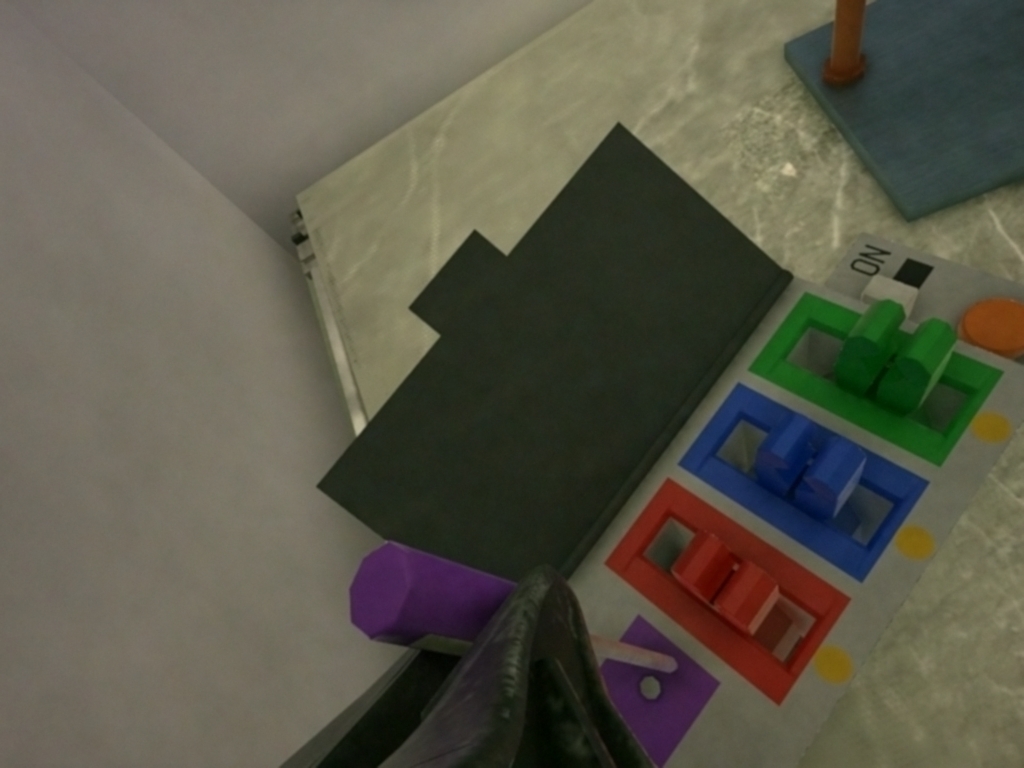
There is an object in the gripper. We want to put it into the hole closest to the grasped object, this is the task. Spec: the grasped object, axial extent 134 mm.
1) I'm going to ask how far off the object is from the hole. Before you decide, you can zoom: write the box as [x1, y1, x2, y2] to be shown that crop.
[610, 600, 740, 730]
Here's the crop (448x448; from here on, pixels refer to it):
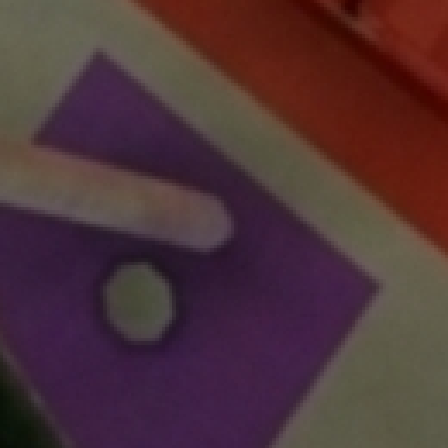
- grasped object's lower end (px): [220, 226]
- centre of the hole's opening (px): [134, 302]
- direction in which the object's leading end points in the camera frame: [0.60, 0.43, 0.68]
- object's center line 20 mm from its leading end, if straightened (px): [188, 218]
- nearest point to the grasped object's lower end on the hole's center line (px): [128, 302]
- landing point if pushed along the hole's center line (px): [225, 227]
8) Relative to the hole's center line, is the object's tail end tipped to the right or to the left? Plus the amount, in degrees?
16° left
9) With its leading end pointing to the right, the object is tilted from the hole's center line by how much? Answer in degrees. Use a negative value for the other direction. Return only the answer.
+16
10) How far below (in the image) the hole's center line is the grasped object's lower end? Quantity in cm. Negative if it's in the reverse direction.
-0.67
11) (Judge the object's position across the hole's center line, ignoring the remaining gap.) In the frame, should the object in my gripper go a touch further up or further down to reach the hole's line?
down
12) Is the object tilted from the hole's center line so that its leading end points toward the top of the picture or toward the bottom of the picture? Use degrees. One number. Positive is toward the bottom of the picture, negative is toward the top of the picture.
+4
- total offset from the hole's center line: 1.18 cm
